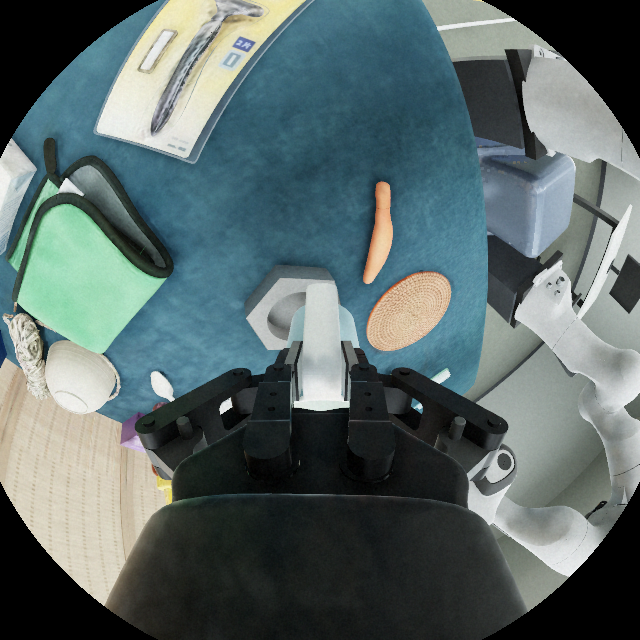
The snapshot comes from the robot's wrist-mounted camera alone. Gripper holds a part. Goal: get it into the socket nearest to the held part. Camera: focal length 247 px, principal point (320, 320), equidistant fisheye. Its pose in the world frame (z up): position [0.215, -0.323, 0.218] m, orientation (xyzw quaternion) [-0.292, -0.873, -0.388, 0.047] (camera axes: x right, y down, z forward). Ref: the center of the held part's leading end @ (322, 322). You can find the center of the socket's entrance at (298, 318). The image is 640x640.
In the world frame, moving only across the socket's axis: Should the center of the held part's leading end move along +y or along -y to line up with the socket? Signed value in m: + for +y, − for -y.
-0.0103
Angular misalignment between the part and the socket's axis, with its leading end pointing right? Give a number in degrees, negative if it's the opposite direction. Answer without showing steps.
19
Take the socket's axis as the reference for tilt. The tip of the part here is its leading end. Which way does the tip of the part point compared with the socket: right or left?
Right
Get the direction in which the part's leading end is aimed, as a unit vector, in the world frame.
[-0.31, 0.09, -0.95]
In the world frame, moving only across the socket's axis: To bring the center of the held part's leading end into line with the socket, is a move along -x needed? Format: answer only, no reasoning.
No
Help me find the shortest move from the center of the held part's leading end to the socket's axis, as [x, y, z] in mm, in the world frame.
[19.6, -10.3, 0.0]
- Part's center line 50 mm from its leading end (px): (322, 363)
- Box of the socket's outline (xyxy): [267, 292, 328, 341]
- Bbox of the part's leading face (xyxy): [292, 300, 353, 341]
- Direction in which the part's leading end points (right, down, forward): [0.01, -0.73, 0.68]
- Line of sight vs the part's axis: 48°
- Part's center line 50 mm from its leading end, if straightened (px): (340, 359)
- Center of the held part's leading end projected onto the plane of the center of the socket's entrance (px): (318, 313)
